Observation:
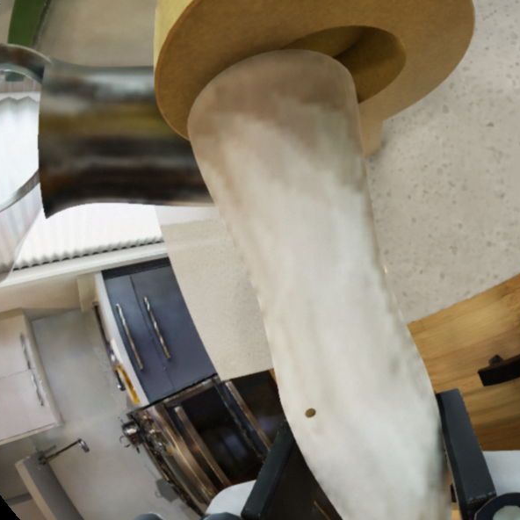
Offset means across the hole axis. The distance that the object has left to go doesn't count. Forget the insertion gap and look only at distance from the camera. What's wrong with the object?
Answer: Too close to the camera.
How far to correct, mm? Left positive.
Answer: -18.1 mm
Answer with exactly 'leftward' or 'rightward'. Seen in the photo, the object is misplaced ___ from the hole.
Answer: leftward
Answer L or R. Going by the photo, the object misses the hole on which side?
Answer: L
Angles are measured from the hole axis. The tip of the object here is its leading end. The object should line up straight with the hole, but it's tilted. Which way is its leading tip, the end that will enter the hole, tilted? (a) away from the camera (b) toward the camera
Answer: b
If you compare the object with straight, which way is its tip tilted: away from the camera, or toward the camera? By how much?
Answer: Toward the camera, 2 degrees
